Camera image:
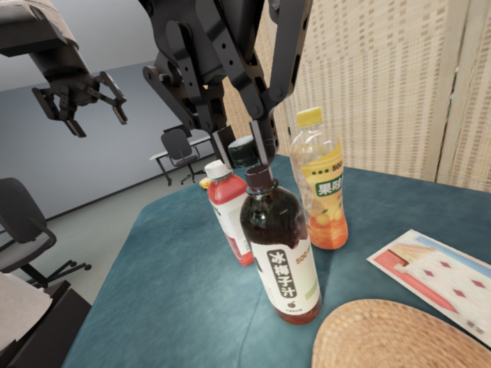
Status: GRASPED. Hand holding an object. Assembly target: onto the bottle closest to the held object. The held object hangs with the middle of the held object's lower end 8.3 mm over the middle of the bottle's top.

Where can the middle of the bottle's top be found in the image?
(257, 169)
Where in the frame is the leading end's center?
(249, 160)
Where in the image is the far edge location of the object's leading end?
(247, 154)
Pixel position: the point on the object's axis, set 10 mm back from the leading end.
(245, 150)
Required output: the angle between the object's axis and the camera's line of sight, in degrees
68.9
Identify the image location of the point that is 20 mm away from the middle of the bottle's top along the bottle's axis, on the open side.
(250, 147)
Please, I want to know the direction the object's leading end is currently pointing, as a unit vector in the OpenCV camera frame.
[0.34, 0.81, 0.48]
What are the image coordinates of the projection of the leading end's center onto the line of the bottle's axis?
(254, 160)
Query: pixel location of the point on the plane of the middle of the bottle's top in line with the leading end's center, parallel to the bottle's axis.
(251, 168)
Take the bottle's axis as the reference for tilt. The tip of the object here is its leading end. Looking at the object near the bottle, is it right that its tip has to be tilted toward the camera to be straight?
Yes
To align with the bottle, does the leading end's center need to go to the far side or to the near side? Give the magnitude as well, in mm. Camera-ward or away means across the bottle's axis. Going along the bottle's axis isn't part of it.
Can't tell exactly from this view: probably between 13.0 mm to the near side and 1.0 mm to the near side. A closer look or another angle would help.
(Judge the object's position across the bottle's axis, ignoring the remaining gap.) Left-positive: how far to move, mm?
-4.2 mm
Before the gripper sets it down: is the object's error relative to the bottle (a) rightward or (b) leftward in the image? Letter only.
b
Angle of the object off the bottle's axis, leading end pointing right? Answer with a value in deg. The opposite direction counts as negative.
3.1
